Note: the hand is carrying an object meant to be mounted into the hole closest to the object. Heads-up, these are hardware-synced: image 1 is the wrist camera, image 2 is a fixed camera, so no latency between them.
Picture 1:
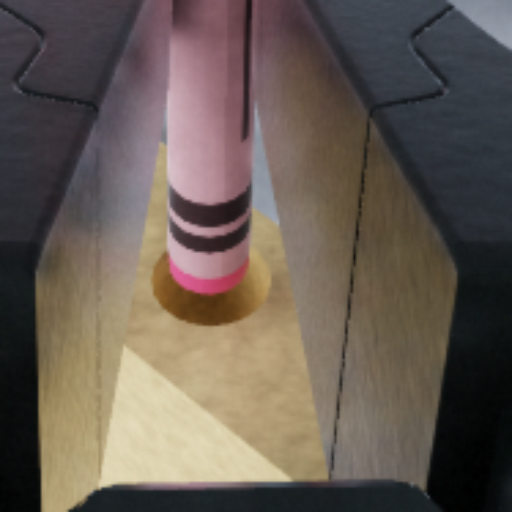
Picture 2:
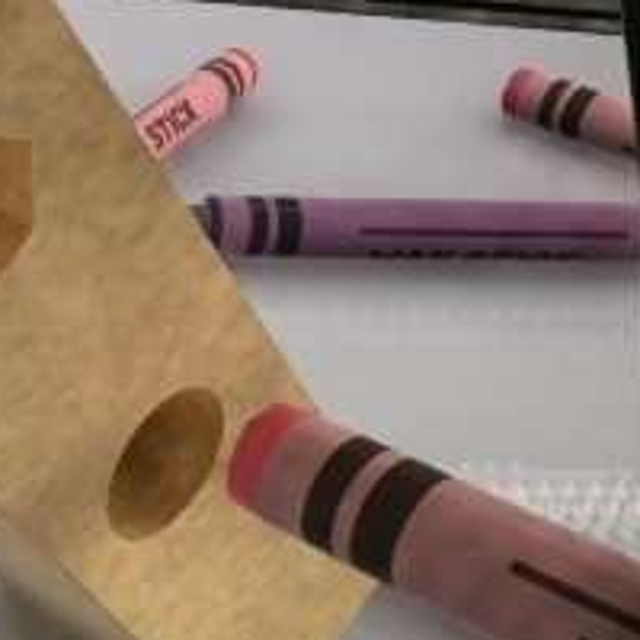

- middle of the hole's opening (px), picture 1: (211, 279)
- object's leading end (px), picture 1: (209, 265)
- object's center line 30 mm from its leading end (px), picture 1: (211, 52)
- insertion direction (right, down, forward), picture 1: [-0.05, 0.83, 0.55]
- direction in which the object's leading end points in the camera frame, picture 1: [-0.05, 0.80, 0.60]
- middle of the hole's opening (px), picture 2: (166, 464)
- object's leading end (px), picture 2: (258, 452)
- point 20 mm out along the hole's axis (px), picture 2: (394, 598)
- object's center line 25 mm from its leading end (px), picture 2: (586, 611)
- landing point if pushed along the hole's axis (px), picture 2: (181, 409)
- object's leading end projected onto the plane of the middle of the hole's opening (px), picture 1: (208, 313)

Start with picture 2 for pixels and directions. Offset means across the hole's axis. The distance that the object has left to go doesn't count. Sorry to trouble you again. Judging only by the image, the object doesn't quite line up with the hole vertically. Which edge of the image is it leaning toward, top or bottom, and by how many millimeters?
Top, 4.0 mm

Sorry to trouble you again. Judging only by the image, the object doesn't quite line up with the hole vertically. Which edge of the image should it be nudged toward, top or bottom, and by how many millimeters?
Bottom, 4.0 mm

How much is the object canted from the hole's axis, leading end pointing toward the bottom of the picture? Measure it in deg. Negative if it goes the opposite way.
3

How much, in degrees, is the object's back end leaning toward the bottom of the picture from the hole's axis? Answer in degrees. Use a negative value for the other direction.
-3

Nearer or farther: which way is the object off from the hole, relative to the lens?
Nearer

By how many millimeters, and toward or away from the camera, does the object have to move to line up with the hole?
2.3 mm away from the camera.

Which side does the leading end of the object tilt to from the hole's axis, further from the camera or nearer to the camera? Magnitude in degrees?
further, 1°

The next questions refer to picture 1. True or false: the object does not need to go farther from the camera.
False

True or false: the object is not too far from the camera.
True
